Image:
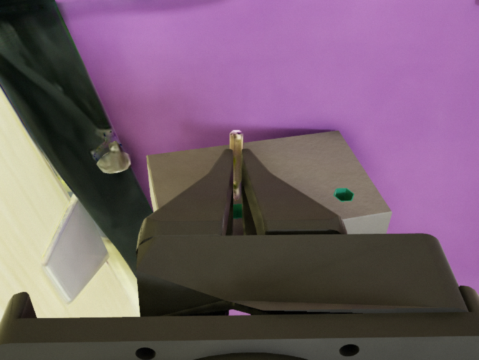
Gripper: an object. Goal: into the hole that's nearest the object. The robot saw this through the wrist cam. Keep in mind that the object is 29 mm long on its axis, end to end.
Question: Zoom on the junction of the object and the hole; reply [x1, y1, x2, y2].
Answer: [170, 120, 290, 240]
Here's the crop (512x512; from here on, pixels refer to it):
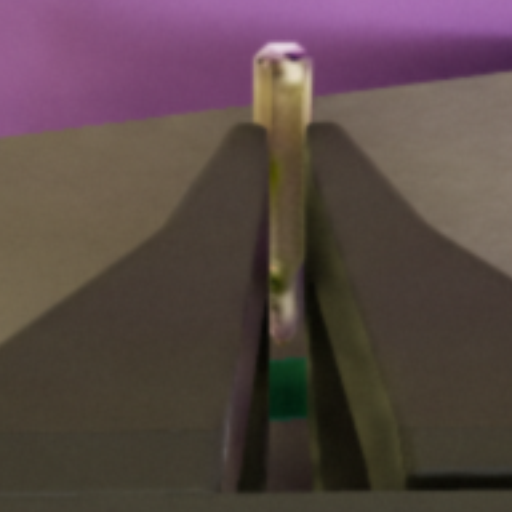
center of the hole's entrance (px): (287, 388)
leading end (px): (282, 341)
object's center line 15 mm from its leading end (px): (283, 199)
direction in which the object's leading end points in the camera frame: [-0.01, 0.84, 0.55]
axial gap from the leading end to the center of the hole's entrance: 3.9 mm
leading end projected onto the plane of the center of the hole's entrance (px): (281, 373)
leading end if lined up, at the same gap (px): (288, 357)
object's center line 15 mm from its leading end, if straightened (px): (287, 213)

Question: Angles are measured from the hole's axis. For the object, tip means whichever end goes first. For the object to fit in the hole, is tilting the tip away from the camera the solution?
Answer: Yes

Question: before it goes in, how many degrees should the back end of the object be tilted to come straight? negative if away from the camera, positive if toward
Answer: +7°

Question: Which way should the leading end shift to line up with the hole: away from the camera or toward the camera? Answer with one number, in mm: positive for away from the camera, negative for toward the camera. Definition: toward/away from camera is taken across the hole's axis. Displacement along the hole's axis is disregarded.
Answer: -2.0

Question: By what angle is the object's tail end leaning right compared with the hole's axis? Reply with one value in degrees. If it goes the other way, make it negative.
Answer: -1

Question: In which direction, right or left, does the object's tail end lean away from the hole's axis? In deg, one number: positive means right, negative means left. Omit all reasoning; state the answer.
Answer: -1
